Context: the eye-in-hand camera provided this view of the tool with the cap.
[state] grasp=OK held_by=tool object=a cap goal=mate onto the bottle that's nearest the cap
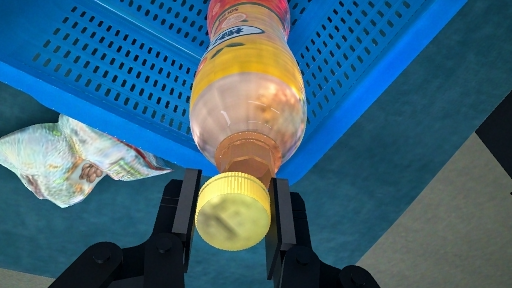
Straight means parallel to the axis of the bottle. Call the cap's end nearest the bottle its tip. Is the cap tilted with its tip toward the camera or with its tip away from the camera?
It's tilted 9° with its tip away from the camera.
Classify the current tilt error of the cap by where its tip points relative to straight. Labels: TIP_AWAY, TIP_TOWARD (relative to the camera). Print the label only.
TIP_AWAY
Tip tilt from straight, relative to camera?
9° away from the camera.
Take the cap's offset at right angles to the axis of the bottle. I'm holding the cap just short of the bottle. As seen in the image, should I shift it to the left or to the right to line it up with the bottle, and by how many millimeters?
To the right, 6.2 mm
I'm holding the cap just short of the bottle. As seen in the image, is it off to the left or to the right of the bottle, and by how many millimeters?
To the left, 6.2 mm
